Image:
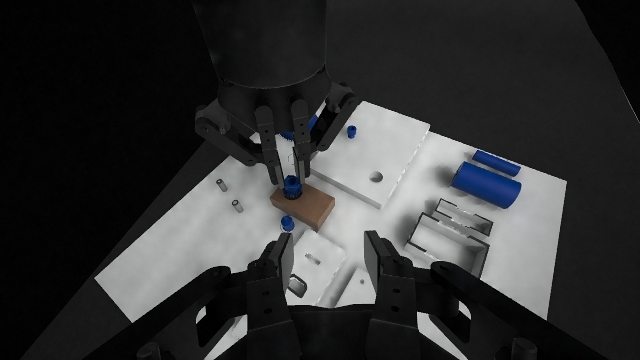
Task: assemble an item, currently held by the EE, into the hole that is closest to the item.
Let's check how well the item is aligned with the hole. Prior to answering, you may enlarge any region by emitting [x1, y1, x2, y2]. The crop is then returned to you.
[230, 130, 330, 230]
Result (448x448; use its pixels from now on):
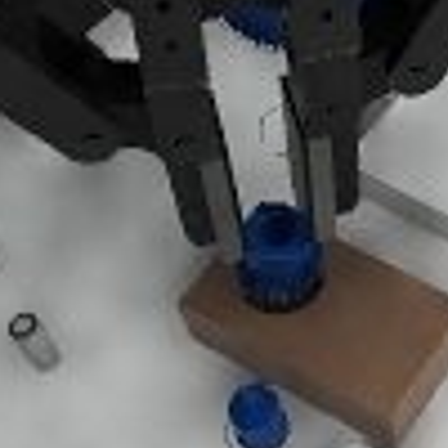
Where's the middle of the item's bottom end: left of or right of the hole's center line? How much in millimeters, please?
0 mm
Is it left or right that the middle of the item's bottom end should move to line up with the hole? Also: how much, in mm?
0 mm
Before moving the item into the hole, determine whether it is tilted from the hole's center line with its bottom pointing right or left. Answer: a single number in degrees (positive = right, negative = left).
-5
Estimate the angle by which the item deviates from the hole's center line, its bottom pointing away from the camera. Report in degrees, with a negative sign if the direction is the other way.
11
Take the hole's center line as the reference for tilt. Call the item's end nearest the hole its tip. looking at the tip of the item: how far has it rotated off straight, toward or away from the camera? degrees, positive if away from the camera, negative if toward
+11°
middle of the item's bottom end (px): [278, 265]
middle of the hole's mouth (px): [280, 275]
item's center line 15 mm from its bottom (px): [276, 240]
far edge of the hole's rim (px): [270, 240]
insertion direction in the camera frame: [0.06, 0.57, 0.82]
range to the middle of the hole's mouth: 28.1 cm
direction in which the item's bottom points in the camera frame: [-0.08, 0.44, 0.90]
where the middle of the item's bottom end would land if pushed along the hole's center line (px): [282, 277]
